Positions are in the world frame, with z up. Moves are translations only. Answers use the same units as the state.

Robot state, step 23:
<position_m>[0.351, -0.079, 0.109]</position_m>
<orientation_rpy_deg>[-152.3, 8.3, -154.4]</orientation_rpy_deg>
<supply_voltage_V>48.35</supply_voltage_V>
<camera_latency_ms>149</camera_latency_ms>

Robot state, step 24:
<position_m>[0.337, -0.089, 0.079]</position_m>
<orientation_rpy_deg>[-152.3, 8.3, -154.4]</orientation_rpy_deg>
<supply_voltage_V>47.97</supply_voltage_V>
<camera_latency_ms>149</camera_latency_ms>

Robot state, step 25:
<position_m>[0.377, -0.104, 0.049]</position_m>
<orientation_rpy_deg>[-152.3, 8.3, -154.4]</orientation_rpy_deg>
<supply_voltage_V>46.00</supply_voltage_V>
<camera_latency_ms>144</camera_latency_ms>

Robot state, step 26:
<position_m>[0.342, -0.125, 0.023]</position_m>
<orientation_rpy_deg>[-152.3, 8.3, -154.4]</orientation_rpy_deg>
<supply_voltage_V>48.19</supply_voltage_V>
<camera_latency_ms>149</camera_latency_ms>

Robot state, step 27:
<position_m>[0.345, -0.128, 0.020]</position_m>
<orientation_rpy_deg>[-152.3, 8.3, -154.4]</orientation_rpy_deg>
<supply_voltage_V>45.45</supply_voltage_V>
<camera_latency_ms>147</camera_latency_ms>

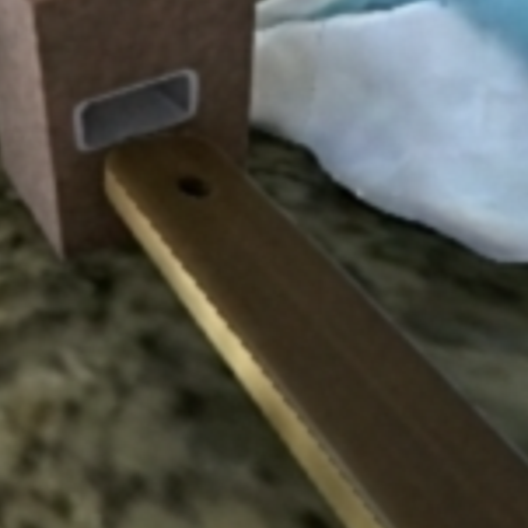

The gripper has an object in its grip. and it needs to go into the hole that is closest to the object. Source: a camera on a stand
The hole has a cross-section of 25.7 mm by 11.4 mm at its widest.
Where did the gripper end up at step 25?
[0.377, -0.104, 0.049]
